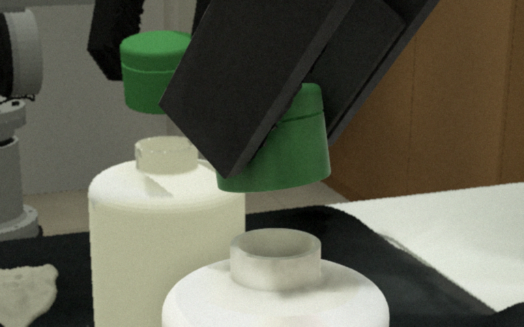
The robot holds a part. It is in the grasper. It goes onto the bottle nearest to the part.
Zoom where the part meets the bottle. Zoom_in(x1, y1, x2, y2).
zoom_in(170, 100, 350, 280)
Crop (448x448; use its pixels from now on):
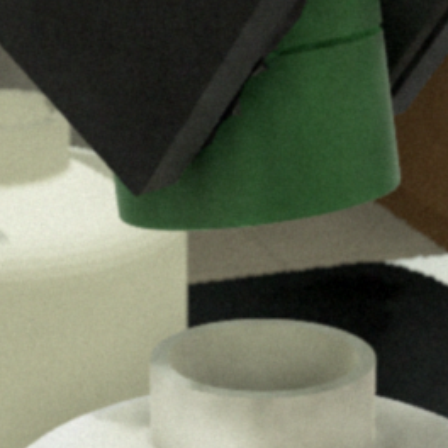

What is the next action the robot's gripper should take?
Swing the part's back end 7.7° right and 6.6° toward the camera, pivoting on its leading end. Then guide it straight on.
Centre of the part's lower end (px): (259, 199)
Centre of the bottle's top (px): (262, 355)
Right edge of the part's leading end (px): (400, 182)
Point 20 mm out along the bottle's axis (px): (263, 188)
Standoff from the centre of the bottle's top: 19 mm
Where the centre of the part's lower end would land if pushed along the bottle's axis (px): (258, 355)
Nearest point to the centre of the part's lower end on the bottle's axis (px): (263, 199)
